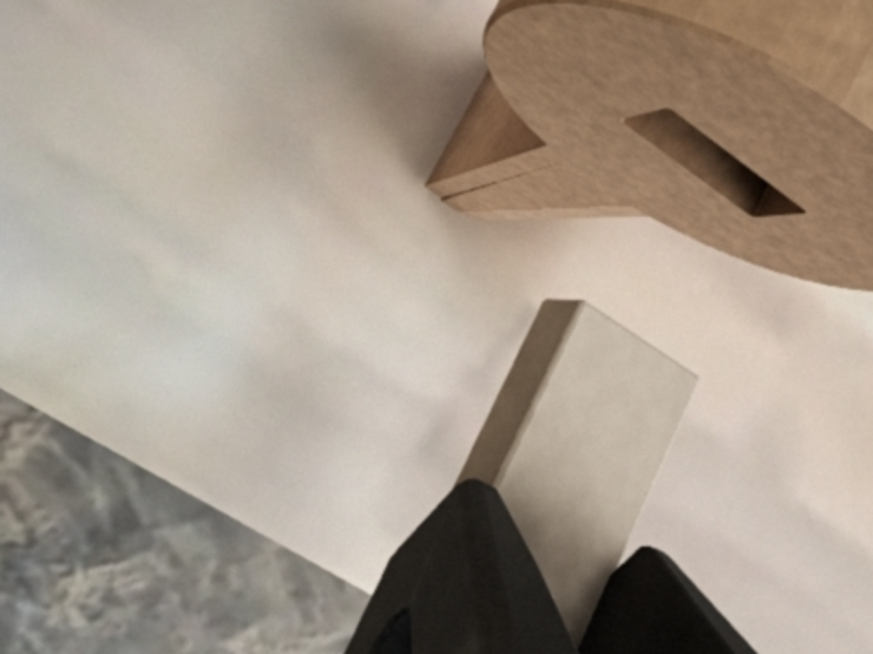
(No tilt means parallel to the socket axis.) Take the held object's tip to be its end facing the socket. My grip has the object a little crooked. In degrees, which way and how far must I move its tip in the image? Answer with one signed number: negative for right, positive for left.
-2°
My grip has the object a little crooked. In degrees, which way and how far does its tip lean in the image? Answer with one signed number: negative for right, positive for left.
2°
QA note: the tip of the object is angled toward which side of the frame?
Left
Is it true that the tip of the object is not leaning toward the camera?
Yes
